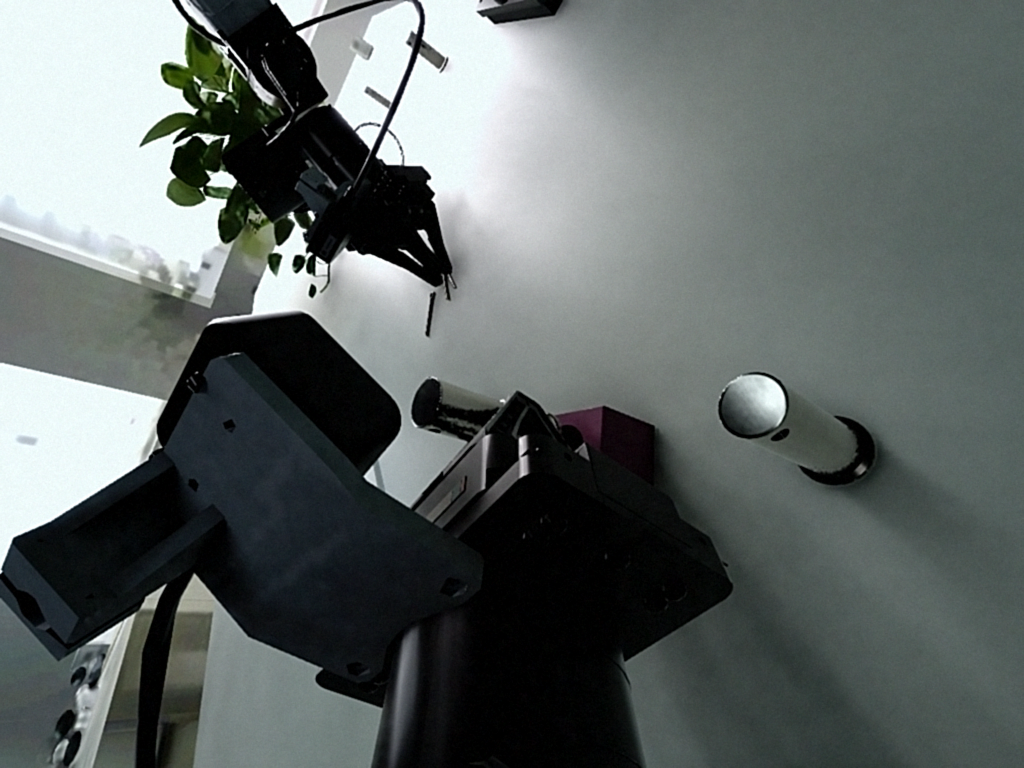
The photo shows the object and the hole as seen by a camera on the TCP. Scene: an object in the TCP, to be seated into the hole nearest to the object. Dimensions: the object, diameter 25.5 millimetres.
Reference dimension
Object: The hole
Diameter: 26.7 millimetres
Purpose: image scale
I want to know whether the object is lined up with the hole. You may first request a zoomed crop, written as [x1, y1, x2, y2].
[370, 280, 650, 560]
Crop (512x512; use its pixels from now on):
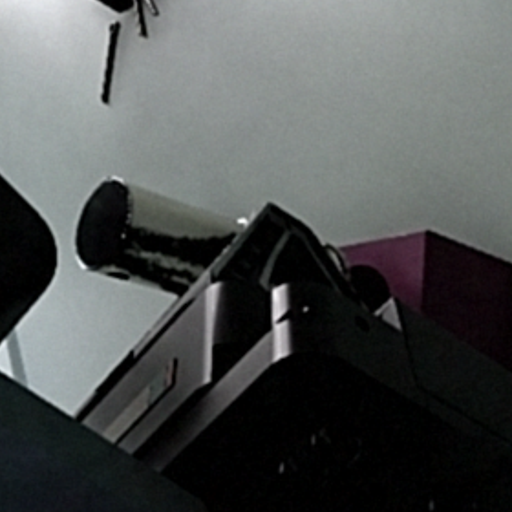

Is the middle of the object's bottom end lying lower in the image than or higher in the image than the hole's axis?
Higher

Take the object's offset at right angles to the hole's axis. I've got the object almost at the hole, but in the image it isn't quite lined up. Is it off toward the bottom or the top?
top

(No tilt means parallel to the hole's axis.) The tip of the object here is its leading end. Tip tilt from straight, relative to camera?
4° away from the camera.

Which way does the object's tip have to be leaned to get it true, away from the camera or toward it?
Toward

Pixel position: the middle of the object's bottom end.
[315, 292]

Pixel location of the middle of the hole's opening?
[353, 314]

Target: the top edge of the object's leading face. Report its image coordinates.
[329, 244]

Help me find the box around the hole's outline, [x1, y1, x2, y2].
[318, 265, 391, 365]

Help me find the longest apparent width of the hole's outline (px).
103

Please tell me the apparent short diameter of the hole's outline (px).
71

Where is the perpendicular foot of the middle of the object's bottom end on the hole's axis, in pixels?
[313, 302]

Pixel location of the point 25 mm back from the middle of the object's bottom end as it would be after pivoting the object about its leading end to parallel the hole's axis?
[238, 268]

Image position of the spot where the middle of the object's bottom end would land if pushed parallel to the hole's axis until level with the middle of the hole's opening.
[354, 304]
